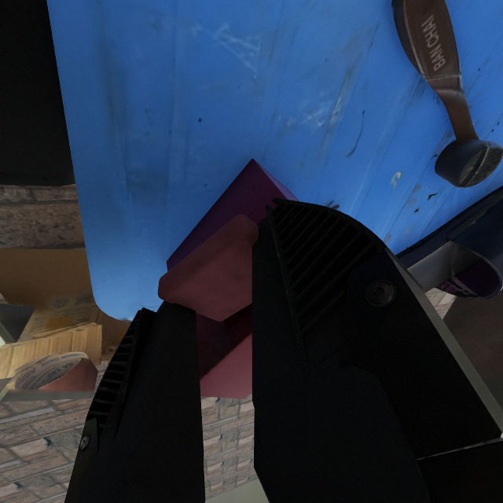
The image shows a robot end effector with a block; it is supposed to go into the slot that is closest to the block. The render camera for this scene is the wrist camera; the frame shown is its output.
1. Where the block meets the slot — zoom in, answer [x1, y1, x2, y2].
[150, 190, 380, 420]
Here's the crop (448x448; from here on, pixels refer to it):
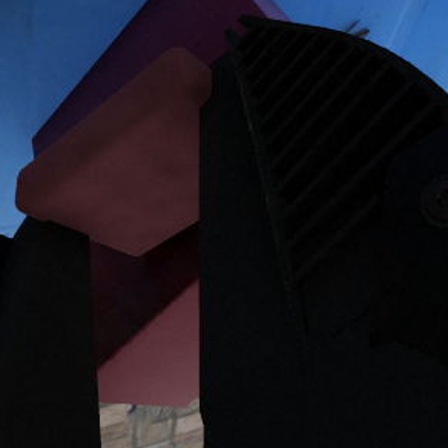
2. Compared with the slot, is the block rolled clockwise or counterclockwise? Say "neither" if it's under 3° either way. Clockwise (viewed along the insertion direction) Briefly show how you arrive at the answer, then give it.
Across its leading end, its midline runs from [136, 241] to [294, 144]
Matched to the slot, that would run from [139, 259] to [286, 127]
So it's rolled about 12° clockwise
Answer: Clockwise
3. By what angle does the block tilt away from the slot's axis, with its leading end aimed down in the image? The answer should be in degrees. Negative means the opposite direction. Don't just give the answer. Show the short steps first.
Leading end at [209, 196]
30 mm back along its center line: [116, 146]
If it were straight, that would be at [112, 155]
The difference has a component of 9.4 px up in the image
At about 4.8 px/mm, that's 9.4 / 4.8 = 2.0 mm
Its tail end leans asin(2.0 / 30) = 4° that way, so its leading end points down in the image
Answer: +4
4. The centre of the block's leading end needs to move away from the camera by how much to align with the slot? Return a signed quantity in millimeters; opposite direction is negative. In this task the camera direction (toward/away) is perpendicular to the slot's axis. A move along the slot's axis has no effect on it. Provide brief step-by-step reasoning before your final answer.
Leading end at [209, 196], slot at [211, 185]
Gap along the axis ≈ 6.3 mm
Pushed straight in, it lands at [225, 204]
Its miss has a component of 20.7 px towards the camera
Scale that way ≈ 2.71 px/mm
Offset = 20.7 / 2.71 = 7.6 mm
Answer: +7.6
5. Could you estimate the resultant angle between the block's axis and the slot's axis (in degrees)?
4°
